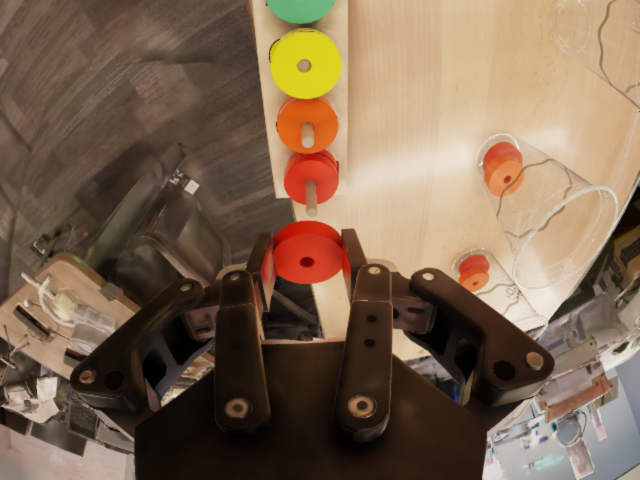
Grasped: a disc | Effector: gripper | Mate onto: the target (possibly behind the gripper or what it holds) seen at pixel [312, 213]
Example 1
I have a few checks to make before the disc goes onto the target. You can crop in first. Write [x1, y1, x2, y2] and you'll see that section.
[240, 190, 370, 320]
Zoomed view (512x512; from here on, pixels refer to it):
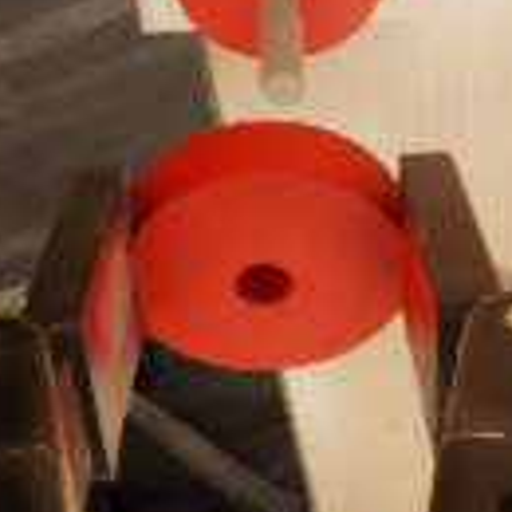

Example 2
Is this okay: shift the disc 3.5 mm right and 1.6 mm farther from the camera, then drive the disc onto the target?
Yes. It's already straight, so go ahead.

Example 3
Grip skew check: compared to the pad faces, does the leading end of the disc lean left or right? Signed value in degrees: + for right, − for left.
0

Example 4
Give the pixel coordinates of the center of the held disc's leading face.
(266, 224)

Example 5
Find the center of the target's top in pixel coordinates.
(284, 91)

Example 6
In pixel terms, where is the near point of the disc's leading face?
(259, 117)

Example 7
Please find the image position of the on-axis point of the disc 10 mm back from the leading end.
(268, 281)

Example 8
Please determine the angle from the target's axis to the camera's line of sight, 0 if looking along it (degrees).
39 degrees

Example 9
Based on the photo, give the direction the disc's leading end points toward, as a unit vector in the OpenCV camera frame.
[-0.05, -0.69, 0.72]

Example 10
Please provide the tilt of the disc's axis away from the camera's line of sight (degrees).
45 degrees

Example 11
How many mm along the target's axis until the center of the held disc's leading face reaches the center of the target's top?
29.6 mm

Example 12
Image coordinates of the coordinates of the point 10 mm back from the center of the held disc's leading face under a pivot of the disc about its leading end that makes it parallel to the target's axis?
(268, 281)

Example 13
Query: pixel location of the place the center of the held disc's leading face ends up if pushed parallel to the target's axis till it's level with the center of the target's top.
(260, 84)
